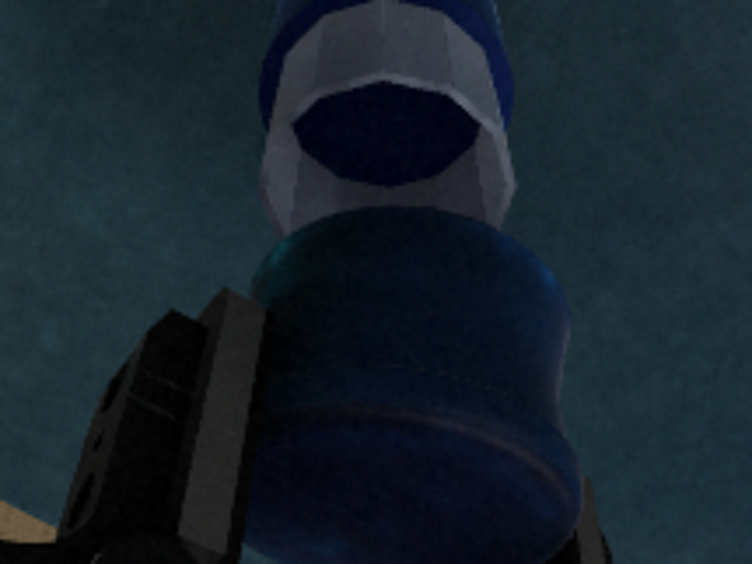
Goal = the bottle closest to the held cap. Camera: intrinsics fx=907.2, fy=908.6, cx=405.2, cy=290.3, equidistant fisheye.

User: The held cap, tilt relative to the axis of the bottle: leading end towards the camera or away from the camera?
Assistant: towards
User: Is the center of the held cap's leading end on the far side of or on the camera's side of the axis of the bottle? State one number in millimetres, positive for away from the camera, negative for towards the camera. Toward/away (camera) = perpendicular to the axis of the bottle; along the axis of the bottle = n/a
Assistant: 11.5
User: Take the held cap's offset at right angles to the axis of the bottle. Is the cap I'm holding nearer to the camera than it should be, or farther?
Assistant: It's farther than it should be.
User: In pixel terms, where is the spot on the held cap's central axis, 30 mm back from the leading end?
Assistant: (388, 504)
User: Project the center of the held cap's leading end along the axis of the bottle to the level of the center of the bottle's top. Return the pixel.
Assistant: (406, 248)
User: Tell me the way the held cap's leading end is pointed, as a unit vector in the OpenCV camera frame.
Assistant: [0.08, -0.73, 0.67]
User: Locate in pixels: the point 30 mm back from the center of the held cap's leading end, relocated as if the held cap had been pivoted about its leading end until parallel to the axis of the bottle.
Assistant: (413, 487)
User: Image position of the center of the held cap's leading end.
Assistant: (408, 323)
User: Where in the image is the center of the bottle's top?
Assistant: (386, 189)
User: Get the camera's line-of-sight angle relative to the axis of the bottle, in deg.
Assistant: 33°
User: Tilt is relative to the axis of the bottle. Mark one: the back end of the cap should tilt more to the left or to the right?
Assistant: right
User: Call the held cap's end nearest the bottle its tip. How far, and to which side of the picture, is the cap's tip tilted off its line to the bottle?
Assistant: 6° to the right
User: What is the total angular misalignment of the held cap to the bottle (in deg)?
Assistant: 10°
